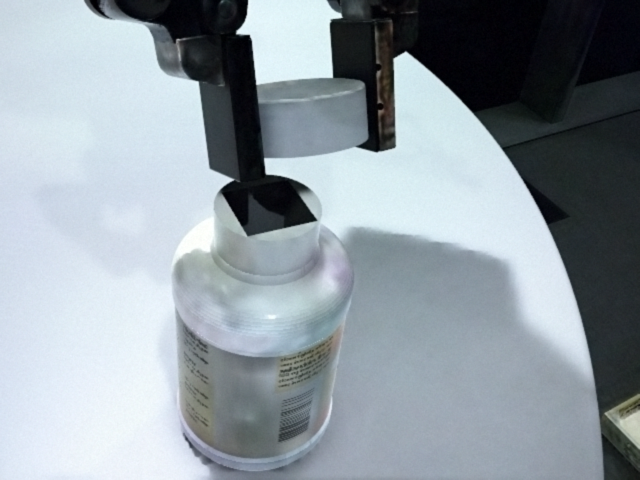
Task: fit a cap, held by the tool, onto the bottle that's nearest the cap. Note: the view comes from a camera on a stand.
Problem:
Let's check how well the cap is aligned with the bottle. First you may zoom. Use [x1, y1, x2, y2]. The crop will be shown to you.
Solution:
[120, 0, 390, 270]
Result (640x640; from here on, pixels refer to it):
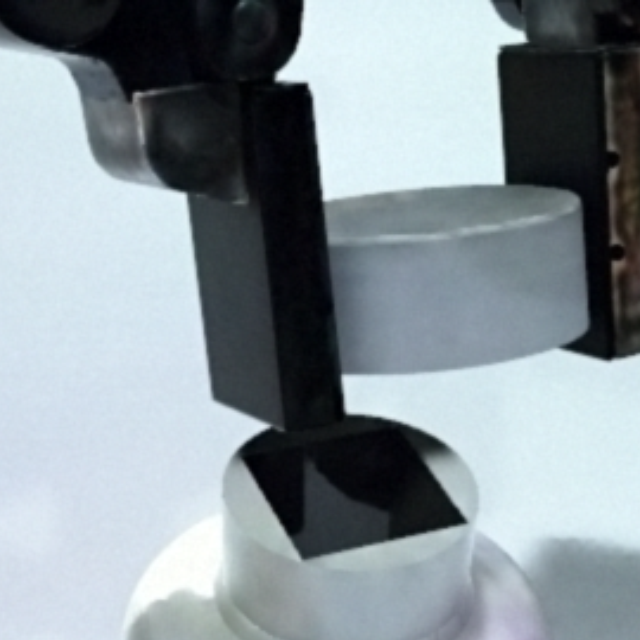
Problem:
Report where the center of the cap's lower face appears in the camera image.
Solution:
(429,335)
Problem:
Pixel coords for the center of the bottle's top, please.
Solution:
(351,487)
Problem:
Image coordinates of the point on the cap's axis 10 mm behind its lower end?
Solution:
(421,254)
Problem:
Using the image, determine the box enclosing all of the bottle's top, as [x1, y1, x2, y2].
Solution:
[223, 413, 479, 569]
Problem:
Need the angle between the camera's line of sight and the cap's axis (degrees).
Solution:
78.0
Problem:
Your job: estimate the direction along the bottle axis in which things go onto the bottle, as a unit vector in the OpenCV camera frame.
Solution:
[-0.10, 0.76, 0.64]
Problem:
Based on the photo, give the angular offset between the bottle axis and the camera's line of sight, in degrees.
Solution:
52.6
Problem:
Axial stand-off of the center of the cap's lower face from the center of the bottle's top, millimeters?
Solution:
12.6 mm
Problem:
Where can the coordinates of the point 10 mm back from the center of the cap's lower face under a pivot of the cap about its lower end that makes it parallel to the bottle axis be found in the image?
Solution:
(436,264)
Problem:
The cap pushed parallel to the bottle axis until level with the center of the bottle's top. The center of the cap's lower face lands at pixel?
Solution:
(420,419)
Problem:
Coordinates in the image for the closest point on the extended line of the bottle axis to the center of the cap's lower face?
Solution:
(357,401)
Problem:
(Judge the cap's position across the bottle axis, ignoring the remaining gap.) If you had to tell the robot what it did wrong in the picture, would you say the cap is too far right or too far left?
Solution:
I'd say it's too far right.
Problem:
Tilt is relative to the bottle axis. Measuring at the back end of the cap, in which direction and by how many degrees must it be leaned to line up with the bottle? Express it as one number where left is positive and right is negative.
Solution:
-10.5°
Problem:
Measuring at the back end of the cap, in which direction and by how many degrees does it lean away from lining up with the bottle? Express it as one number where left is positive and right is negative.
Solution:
+10.5°
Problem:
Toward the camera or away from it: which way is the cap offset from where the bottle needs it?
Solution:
Away
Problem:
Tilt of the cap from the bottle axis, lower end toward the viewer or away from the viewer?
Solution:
toward
